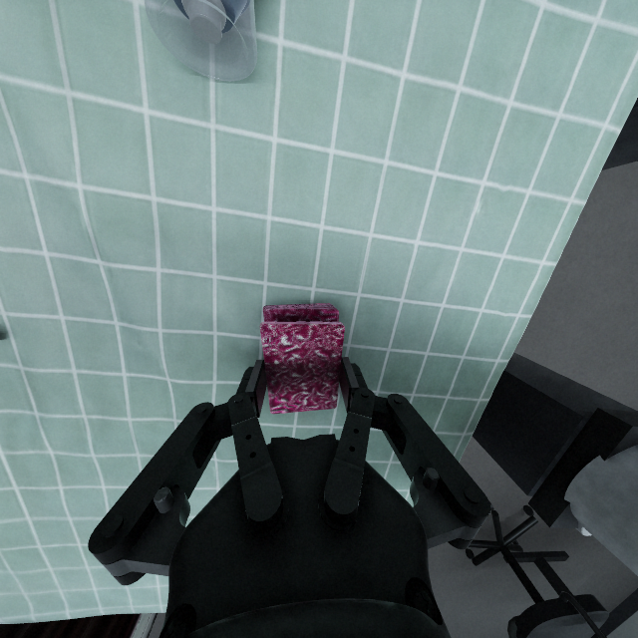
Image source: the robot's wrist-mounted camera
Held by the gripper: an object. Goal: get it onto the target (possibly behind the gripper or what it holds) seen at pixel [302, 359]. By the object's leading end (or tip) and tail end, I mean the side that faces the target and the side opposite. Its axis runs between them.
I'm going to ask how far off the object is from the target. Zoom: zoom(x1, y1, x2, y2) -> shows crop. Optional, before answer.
zoom(200, 280, 410, 490)
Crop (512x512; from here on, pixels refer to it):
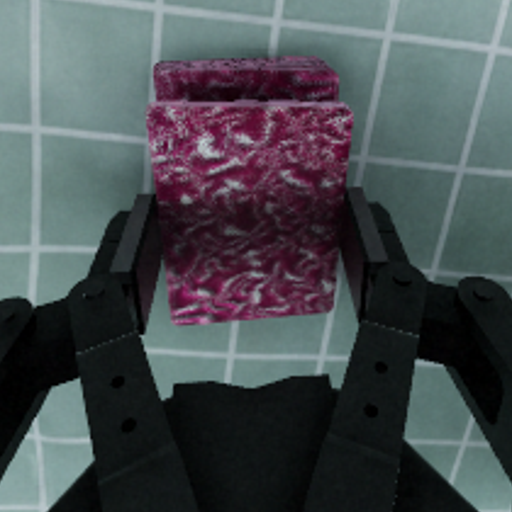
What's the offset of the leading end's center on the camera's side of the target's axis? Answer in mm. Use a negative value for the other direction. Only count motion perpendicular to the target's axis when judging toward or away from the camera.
-3
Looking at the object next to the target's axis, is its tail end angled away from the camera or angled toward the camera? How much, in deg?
Away, 10°
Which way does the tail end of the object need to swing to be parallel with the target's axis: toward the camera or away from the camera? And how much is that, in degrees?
Toward, 10°
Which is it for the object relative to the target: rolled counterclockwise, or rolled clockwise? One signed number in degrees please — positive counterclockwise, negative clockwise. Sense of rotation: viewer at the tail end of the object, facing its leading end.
0
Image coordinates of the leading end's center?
[251, 217]
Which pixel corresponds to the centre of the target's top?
[249, 192]
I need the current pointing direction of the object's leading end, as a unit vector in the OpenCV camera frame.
[-0.07, -0.47, 0.88]
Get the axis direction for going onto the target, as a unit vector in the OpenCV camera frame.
[-0.08, -0.31, 0.95]
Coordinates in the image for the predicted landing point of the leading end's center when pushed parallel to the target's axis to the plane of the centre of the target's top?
[251, 200]
